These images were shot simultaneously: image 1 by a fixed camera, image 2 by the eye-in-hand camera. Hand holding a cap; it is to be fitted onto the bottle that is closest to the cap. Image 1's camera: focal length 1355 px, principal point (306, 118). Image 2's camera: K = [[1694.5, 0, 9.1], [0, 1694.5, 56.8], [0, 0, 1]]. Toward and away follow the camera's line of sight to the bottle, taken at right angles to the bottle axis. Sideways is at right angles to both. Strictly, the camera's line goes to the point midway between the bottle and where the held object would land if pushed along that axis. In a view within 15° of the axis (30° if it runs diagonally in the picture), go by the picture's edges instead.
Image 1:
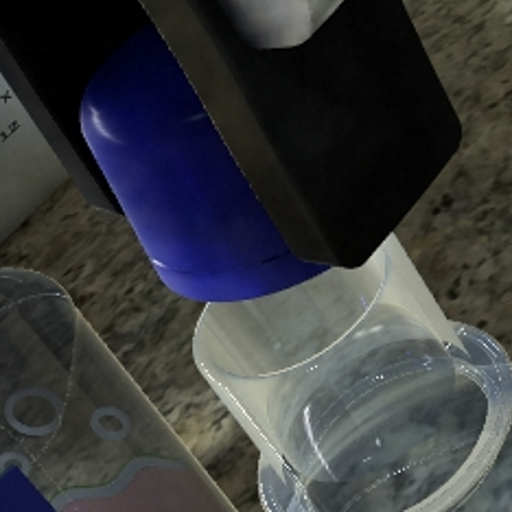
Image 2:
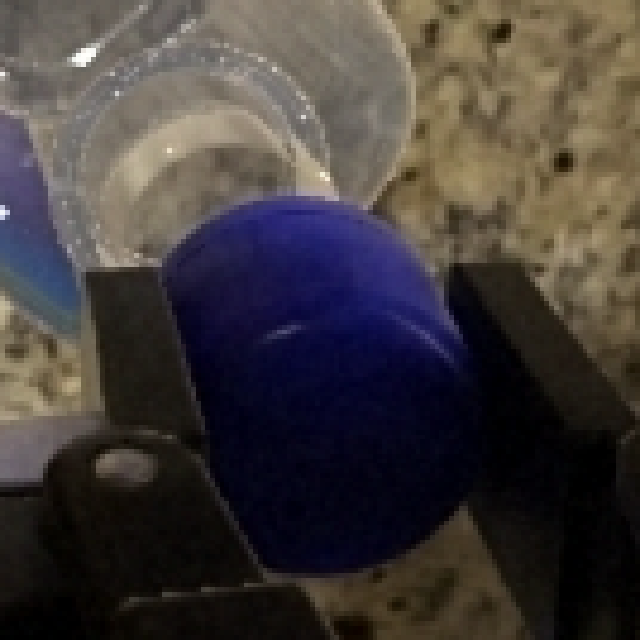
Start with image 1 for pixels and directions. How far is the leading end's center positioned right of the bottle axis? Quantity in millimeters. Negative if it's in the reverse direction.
+4.2

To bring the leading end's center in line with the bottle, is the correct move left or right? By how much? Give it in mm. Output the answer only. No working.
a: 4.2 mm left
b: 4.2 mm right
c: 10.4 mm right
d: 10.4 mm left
a

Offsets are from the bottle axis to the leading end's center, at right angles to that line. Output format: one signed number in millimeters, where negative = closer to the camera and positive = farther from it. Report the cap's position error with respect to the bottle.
8.2

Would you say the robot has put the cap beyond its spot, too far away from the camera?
Yes

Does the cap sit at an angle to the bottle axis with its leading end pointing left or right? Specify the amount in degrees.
Left, 6.1°
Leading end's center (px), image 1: (282, 210)
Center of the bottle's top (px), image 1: (294, 297)
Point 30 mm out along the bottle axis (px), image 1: (146, 81)
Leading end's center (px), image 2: (286, 331)
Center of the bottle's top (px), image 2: (226, 245)
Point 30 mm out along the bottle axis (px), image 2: (299, 373)
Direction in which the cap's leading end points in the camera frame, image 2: [-0.03, -0.34, 0.94]
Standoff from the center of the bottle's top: 5.1 mm
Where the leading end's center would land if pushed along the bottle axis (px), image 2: (274, 311)
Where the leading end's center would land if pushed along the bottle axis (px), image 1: (304, 243)
